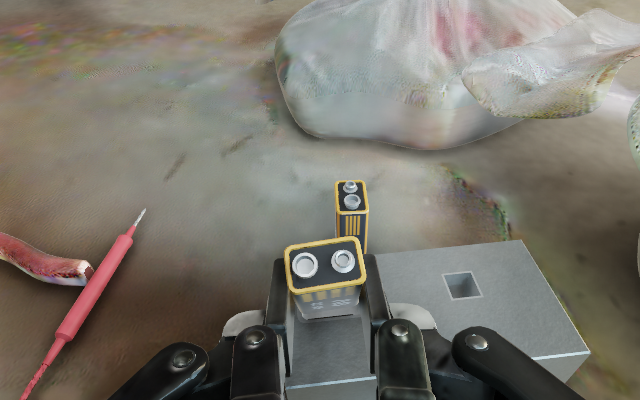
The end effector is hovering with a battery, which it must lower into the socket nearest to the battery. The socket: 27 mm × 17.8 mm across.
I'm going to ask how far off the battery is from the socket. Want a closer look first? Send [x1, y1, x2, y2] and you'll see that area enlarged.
[200, 90, 440, 330]
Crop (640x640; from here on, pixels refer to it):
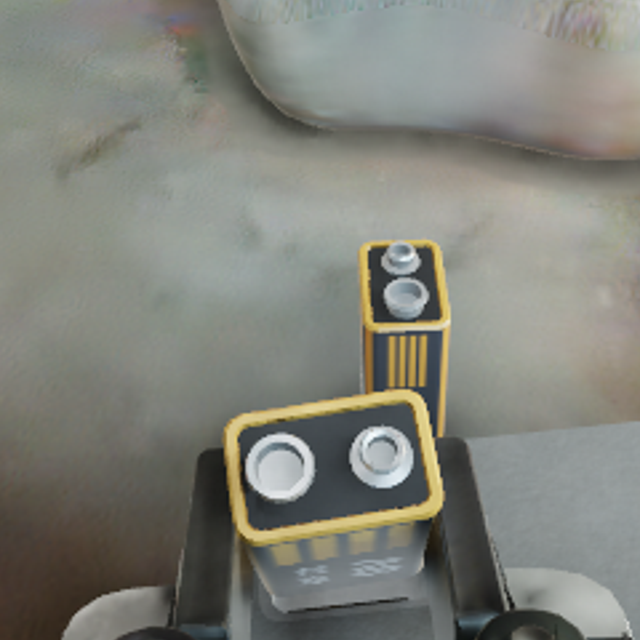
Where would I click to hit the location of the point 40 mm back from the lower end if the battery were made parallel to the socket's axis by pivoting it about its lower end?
[331, 365]
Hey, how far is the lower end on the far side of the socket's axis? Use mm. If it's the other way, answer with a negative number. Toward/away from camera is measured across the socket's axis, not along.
-0.1
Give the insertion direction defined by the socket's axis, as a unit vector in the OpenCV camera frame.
[0.04, 0.73, 0.68]
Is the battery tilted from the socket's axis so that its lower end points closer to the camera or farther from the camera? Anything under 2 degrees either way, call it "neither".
Farther
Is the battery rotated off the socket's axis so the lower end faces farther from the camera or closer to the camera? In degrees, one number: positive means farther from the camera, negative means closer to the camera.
+23
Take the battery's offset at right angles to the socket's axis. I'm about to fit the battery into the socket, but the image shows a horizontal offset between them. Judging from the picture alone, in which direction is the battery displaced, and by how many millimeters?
Left, 1.8 mm.
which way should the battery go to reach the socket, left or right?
right
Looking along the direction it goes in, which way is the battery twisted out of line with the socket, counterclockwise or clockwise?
It's twisted 2° counterclockwise out of line.
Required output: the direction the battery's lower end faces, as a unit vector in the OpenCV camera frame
[0.04, 0.40, 0.92]
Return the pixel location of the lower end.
[338, 535]
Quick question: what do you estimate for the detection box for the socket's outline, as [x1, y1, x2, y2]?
[265, 505, 440, 615]
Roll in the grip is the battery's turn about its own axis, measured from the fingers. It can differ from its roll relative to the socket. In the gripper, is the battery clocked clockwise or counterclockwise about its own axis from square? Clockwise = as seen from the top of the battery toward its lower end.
Counterclockwise
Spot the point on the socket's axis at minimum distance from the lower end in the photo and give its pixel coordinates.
[349, 534]
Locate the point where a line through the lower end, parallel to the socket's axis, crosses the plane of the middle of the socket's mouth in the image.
[339, 559]
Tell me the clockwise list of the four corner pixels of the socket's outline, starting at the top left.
[265, 522], [421, 505], [440, 596], [273, 615]
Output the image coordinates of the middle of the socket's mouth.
[350, 558]
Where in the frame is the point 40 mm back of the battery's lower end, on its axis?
[332, 474]
